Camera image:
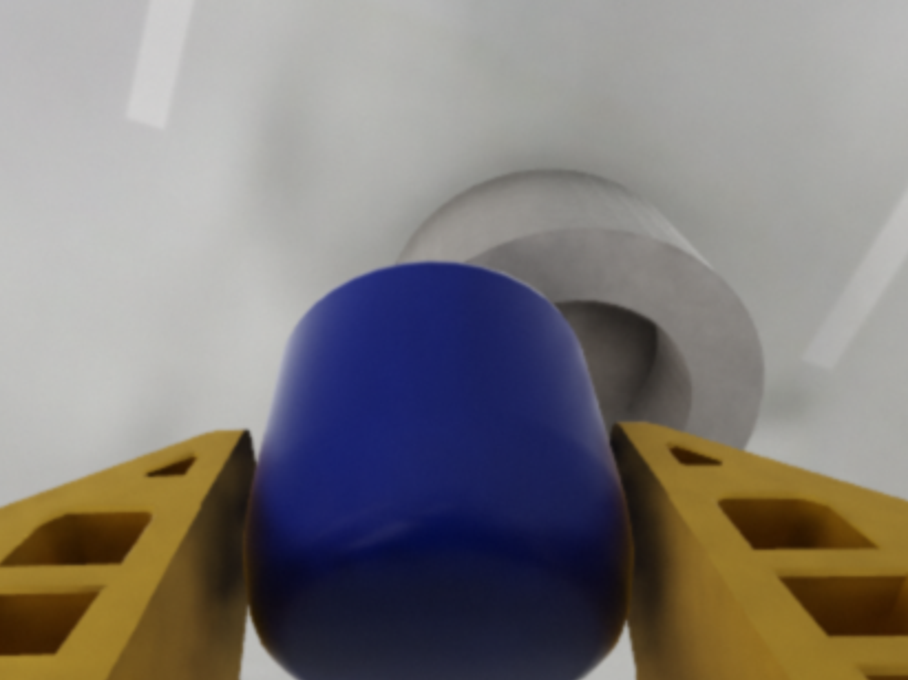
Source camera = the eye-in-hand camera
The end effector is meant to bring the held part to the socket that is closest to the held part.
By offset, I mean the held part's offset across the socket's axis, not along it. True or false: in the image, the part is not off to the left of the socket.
False
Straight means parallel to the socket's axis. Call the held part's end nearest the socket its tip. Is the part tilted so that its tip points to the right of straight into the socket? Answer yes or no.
yes
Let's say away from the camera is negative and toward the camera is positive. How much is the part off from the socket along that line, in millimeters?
+26.5 mm
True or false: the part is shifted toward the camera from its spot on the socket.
True
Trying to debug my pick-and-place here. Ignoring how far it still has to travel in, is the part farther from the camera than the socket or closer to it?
Closer
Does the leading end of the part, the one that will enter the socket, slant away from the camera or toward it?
toward
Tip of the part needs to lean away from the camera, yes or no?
Yes
